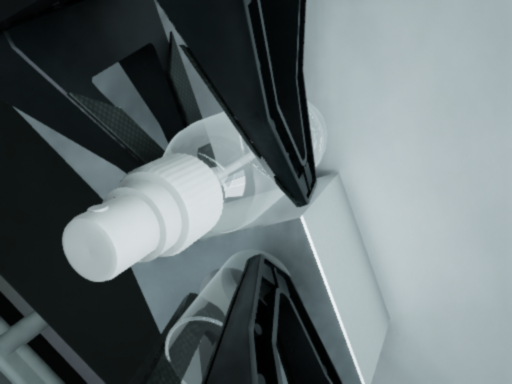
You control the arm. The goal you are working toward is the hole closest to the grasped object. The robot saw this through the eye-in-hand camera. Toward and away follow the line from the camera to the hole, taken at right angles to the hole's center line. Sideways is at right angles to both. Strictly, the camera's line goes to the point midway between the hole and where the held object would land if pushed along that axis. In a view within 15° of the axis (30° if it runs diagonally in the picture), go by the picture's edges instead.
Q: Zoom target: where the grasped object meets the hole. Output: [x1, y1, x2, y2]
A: [130, 164, 350, 384]
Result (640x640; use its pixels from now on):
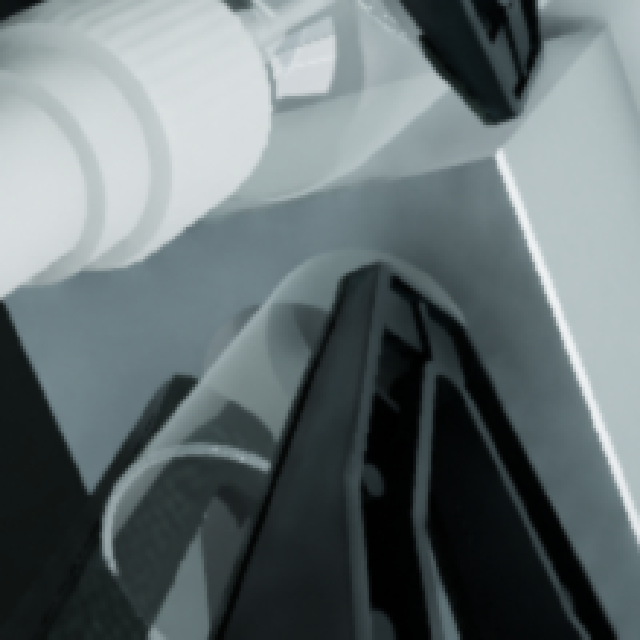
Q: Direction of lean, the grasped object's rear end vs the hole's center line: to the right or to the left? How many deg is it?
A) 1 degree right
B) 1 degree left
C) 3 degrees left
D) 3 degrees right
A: D
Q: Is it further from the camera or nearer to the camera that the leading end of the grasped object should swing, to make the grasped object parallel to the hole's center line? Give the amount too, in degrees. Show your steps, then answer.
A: If it were straight, the grasped object would be seen about 37° from end-on
It's seen about 33° from end-on
Its rear end leans 37 - 33 = 4° nearer to the camera, so its leading end points further from the camera
So: Nearer, 4 degrees
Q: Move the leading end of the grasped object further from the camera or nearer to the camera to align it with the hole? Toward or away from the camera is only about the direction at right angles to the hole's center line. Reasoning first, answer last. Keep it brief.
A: Leading end at (367, 350), hole at (304, 406)
Gap along the axis ≈ 5.0 mm
Pushed straight in, it lands at (385, 328)
Its miss has a component of 111.0 px nearer to the camera
Scale that way ≈ 6.94 px/mm
Offset = 111.0 / 6.94 = 16.0 mm
So: Further
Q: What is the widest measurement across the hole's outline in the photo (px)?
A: 233 px
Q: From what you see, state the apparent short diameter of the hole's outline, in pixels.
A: 179 px
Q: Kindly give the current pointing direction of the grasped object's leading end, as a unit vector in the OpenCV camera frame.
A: [0.30, -0.29, 0.91]
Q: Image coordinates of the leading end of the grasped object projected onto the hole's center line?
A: (286, 428)
